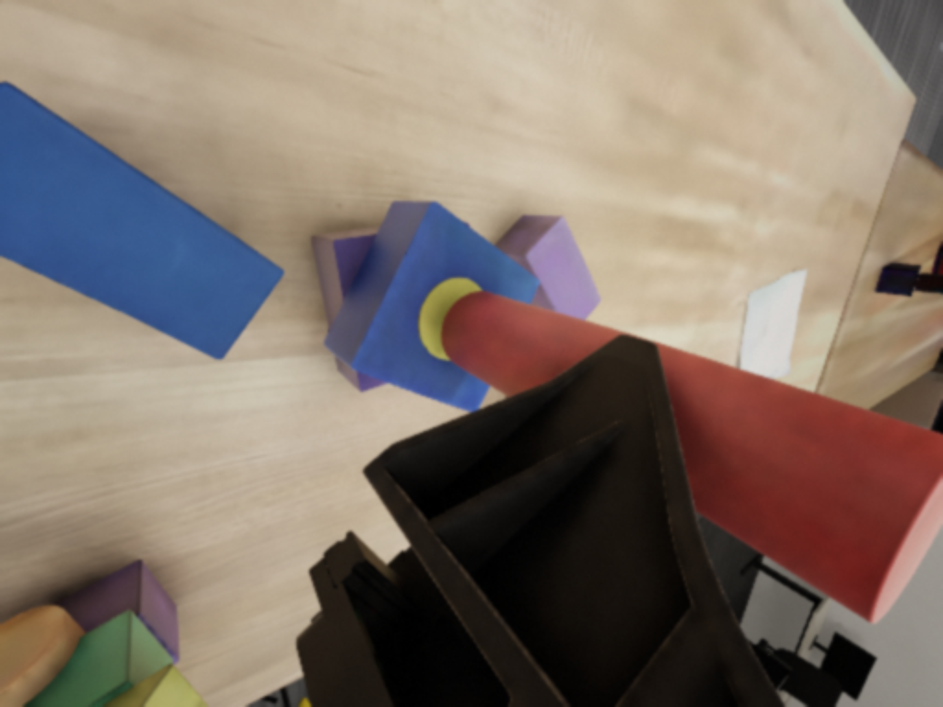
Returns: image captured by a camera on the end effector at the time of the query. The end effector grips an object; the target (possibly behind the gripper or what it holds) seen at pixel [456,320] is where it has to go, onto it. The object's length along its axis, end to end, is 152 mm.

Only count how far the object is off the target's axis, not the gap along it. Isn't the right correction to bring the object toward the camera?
Yes
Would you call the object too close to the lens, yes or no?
No
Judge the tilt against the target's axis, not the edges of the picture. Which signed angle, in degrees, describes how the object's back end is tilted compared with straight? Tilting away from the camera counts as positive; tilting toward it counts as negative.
-3.1°
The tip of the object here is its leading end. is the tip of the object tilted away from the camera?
yes
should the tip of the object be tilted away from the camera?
no
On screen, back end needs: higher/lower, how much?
Higher, 1.6°
